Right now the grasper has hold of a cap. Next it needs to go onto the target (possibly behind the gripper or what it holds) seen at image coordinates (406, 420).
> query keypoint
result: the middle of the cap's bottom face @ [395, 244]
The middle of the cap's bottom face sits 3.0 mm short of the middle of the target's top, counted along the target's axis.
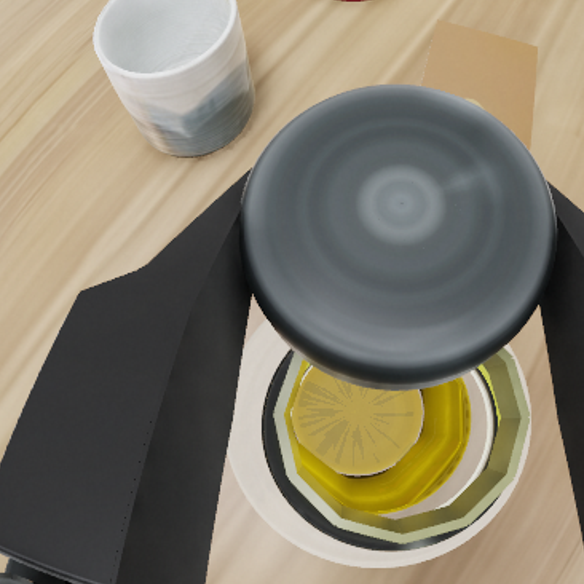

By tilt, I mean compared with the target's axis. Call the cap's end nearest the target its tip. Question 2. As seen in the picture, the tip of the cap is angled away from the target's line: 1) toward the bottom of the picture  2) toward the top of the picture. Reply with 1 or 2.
1
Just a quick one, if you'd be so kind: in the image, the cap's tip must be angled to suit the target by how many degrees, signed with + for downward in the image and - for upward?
-2.4°
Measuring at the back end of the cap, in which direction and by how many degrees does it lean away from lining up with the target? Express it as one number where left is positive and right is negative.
+3.4°
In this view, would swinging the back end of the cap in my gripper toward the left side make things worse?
Yes
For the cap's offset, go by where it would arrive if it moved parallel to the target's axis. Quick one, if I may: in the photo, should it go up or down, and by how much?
Down, 24.4 mm
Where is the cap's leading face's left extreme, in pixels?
[252, 241]
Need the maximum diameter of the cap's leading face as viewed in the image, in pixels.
286 px
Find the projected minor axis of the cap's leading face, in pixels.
266 px
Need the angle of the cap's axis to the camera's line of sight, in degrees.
21.1°
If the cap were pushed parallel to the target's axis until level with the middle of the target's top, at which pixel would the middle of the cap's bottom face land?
[393, 251]
